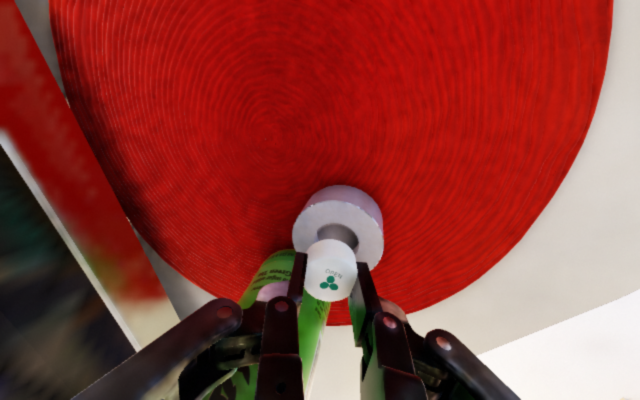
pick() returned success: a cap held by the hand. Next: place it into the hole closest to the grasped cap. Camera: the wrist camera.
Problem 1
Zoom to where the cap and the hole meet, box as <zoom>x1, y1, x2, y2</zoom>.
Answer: <zoom>270, 180, 400, 310</zoom>
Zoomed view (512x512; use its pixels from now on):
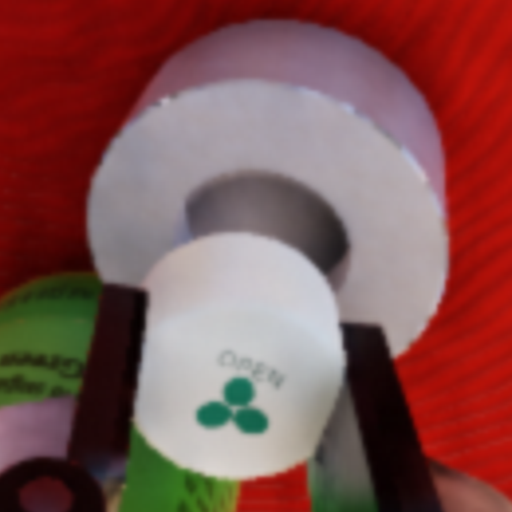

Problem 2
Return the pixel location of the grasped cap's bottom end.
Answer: [234, 316]

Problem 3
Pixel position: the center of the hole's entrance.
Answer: [259, 249]

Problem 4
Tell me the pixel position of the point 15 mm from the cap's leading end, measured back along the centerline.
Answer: [236, 384]

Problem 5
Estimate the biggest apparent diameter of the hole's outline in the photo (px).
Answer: 182 px

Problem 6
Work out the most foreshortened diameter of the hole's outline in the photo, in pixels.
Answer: 149 px

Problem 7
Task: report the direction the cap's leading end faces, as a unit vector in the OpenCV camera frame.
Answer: [0.02, -0.36, 0.93]

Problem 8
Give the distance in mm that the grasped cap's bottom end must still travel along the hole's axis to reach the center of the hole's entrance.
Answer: 22.7 mm

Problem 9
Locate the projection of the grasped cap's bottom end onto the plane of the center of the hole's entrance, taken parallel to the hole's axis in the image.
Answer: [258, 234]

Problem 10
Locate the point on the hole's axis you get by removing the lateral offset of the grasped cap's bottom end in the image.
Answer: [235, 333]

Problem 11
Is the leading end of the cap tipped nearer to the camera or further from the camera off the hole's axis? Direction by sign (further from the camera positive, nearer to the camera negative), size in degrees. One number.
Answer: 5

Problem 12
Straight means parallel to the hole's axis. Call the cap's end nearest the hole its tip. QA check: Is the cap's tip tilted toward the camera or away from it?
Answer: The tip is tilted 5° away from the camera.

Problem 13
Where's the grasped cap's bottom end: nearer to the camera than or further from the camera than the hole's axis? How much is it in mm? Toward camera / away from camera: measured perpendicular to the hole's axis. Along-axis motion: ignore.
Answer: nearer, 2.9 mm

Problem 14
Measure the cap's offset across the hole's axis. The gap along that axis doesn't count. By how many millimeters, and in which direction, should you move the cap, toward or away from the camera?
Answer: 2.9 mm away from the camera

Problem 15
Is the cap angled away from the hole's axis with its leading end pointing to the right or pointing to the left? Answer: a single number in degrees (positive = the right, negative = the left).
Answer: -11

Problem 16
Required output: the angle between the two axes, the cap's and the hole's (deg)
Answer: 12°
